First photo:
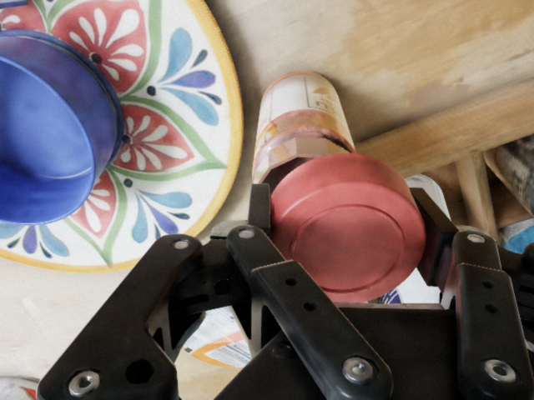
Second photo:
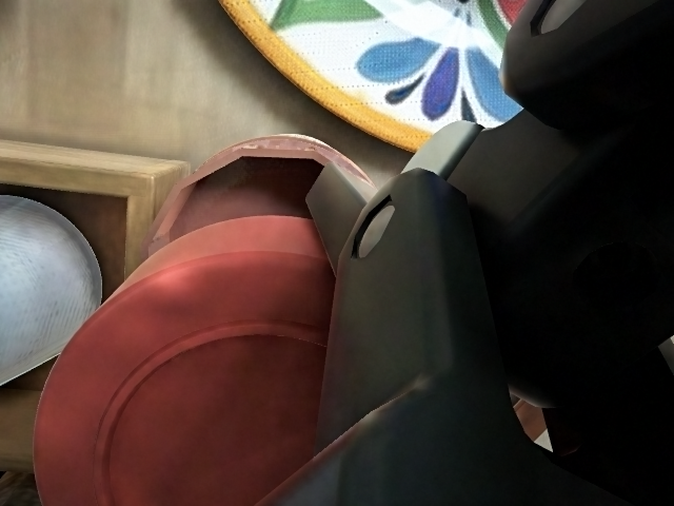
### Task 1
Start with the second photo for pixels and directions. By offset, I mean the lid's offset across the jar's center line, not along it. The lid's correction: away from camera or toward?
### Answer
Toward the camera.

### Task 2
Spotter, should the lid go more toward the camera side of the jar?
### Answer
Yes

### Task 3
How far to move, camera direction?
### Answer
12 mm toward the camera.

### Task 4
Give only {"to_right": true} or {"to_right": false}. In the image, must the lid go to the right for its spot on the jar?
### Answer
{"to_right": false}

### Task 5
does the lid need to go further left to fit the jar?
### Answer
yes
